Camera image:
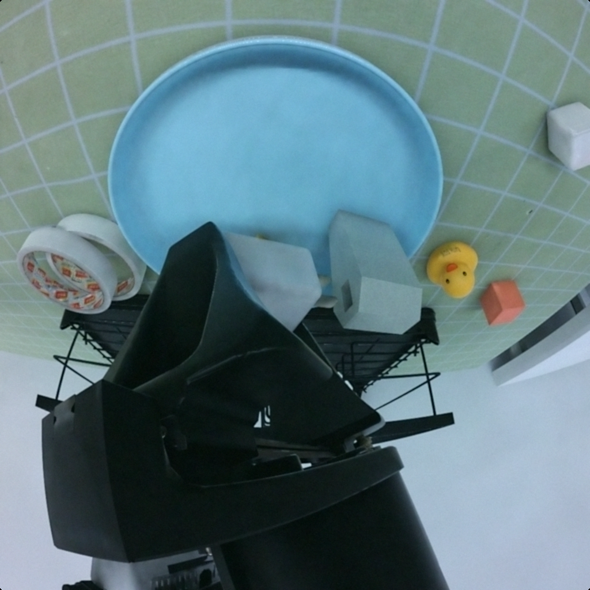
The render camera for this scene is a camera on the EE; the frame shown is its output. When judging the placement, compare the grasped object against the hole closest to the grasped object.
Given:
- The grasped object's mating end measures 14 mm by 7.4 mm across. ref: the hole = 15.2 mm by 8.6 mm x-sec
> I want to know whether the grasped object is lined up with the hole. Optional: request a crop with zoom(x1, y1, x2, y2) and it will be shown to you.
zoom(210, 210, 400, 400)
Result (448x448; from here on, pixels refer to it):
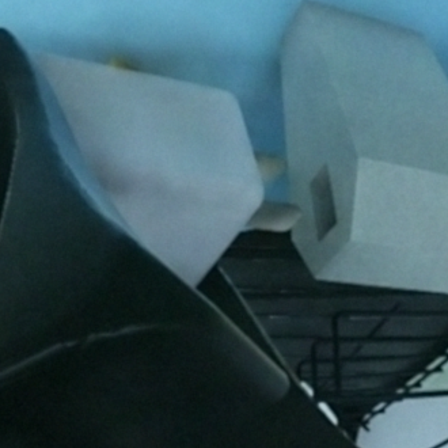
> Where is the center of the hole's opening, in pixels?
(322, 202)
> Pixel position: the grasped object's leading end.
(288, 194)
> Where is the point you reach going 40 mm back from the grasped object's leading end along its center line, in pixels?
(100, 165)
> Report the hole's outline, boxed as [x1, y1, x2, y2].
[309, 160, 337, 244]
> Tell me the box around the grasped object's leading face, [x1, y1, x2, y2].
[271, 156, 306, 232]
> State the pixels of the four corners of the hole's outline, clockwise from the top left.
(326, 160), (337, 222), (318, 244), (309, 183)
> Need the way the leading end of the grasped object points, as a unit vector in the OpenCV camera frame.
[0.89, 0.13, 0.43]
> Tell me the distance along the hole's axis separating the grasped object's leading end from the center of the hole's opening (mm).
8 mm
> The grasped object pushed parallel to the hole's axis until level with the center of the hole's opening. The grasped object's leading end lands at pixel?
(321, 199)
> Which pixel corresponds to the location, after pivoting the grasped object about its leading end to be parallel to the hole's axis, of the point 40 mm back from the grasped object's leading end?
(93, 163)
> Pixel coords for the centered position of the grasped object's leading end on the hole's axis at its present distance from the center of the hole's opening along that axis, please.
(288, 196)
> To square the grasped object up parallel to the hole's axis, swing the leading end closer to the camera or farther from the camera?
Closer
